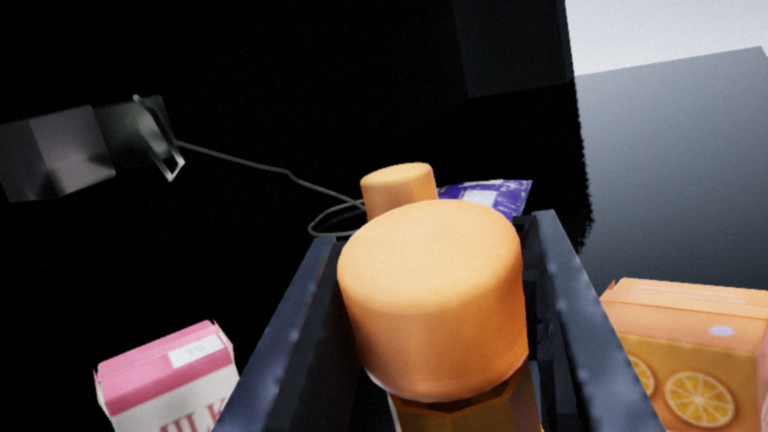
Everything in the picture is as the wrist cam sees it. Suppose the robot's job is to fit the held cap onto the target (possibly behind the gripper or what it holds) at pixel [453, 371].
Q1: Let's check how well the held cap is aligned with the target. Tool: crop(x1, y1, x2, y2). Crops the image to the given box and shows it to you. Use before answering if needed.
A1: crop(300, 82, 650, 432)
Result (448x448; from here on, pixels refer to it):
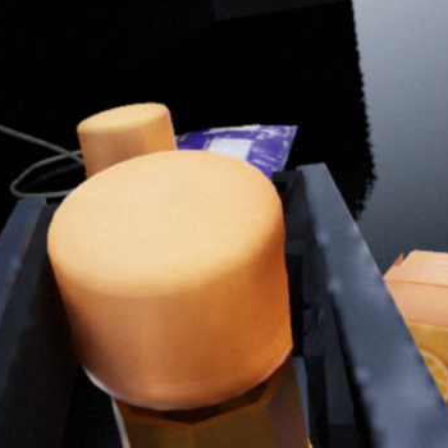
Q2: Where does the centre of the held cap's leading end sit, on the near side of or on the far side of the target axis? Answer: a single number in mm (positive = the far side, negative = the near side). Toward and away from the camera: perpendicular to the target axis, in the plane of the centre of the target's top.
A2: 3.6
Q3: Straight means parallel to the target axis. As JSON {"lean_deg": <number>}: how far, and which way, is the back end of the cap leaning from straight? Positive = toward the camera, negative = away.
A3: {"lean_deg": 14}
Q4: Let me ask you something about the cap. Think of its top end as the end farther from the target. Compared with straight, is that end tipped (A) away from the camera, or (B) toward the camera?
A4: B
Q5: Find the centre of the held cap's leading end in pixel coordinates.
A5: (184, 320)
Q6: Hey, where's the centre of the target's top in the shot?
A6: (196, 369)
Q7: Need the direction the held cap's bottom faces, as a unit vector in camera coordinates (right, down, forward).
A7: [0.22, 0.83, 0.52]
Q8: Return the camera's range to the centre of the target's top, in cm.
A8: 11.0 cm
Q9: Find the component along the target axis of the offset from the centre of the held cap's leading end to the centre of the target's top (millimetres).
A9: 5.8 mm
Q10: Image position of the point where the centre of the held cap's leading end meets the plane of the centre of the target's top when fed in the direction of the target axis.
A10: (192, 356)
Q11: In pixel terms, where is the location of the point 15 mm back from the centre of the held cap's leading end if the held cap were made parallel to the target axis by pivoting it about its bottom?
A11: (163, 220)
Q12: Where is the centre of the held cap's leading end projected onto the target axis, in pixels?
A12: (188, 332)
